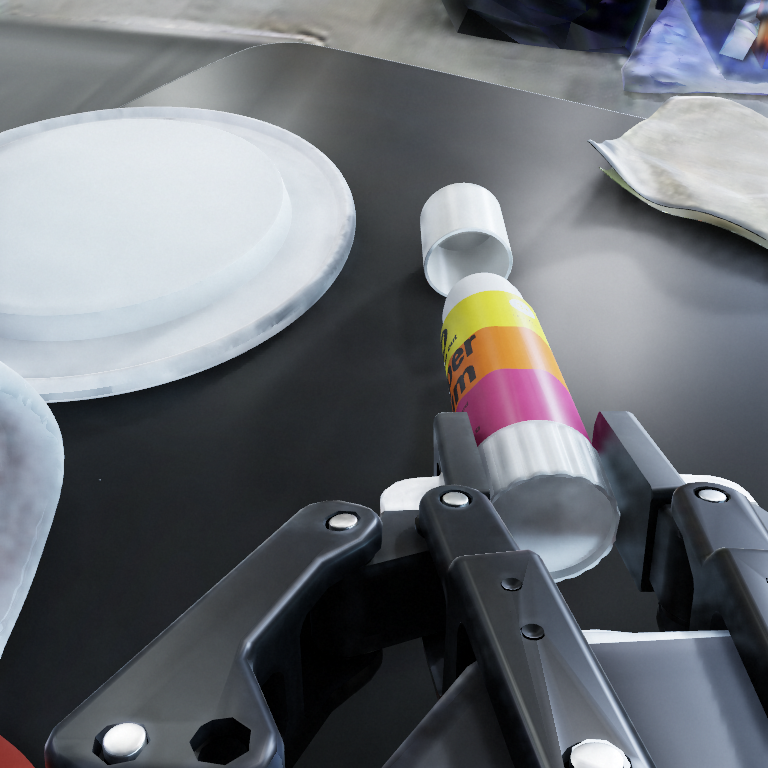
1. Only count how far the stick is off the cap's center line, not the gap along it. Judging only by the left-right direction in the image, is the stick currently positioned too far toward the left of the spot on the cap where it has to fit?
No
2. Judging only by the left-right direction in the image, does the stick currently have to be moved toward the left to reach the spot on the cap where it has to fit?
Yes
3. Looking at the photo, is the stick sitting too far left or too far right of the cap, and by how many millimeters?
Too far right, 2.0 mm
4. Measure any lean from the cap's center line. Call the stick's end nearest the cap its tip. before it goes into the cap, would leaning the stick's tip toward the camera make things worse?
no
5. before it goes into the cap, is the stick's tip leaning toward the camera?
no
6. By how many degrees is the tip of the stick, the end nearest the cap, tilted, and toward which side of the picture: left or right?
3° to the left
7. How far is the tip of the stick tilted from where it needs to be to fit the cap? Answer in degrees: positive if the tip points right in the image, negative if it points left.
-3°
